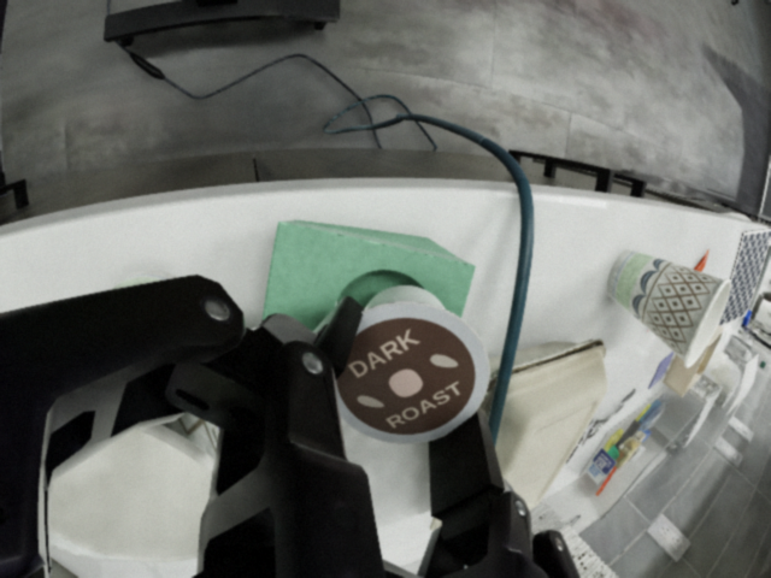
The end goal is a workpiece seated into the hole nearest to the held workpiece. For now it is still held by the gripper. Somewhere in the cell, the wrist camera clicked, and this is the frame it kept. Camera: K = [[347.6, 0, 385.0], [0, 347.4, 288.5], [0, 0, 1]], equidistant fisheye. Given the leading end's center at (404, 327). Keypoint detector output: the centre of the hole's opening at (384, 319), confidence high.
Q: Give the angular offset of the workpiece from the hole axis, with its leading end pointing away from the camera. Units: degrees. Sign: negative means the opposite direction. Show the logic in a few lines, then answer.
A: If it were straight, the workpiece would be seen about 19° from end-on
It's seen about 23° from end-on
Its back end leans 23 - 19 = 4° further from the camera, so its leading end points nearer to the camera
So: -4
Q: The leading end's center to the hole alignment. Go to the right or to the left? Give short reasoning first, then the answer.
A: Leading end at (404, 327), hole at (384, 319)
Gap along the axis ≈ 2.3 mm
Pushed straight in, it lands at (404, 325)
Its miss has a component of 18.7 px to the right
Scale that way ≈ 2.36 px/mm
Offset = 18.7 / 2.36 = 7.9 mm
So: left
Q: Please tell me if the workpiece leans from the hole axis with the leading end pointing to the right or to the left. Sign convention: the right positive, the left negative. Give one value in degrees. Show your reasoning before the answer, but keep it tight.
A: Leading end at (404, 327)
30 mm back along its center line: (405, 360)
If it were straight, that would be at (413, 354)
The difference has a component of 9.2 px to the left
At about 2.95 px/mm, that's 9.2 / 2.95 = 3.1 mm
Its back end leans asin(3.1 / 30) = 6° that way, so its leading end points to the right
So: 6
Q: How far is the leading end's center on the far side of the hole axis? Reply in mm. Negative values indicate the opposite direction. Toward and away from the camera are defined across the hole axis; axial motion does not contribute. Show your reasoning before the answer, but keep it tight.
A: Leading end at (404, 327), hole at (384, 319)
Gap along the axis ≈ 2.3 mm
Pushed straight in, it lands at (404, 325)
Its miss has a component of 10.1 px further from the camera
Scale that way ≈ 2.24 px/mm
Offset = 10.1 / 2.24 = 4.5 mm
So: 4.5
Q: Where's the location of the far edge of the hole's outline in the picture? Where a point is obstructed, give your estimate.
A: (394, 364)
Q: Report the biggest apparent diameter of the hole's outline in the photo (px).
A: 101
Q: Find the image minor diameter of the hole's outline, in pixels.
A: 95
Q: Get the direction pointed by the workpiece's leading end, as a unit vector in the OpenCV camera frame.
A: [0.05, -0.28, 0.96]
